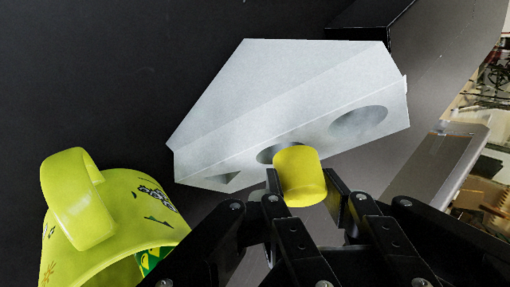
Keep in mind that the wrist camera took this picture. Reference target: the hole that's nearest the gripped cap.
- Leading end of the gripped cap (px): (295, 158)
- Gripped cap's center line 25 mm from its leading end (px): (301, 191)
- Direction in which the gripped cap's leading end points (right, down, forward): [-0.07, -0.80, 0.60]
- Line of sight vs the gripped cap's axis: 57.8°
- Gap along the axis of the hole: 4 mm
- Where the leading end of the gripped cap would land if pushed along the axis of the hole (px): (293, 153)
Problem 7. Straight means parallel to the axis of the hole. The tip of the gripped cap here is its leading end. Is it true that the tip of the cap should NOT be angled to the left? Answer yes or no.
no
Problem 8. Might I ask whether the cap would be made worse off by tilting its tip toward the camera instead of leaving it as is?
No
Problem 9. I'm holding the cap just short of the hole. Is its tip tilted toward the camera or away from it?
Away from the camera.
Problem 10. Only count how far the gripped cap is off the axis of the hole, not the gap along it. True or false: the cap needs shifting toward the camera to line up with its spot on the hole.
True
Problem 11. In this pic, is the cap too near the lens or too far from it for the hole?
Too far
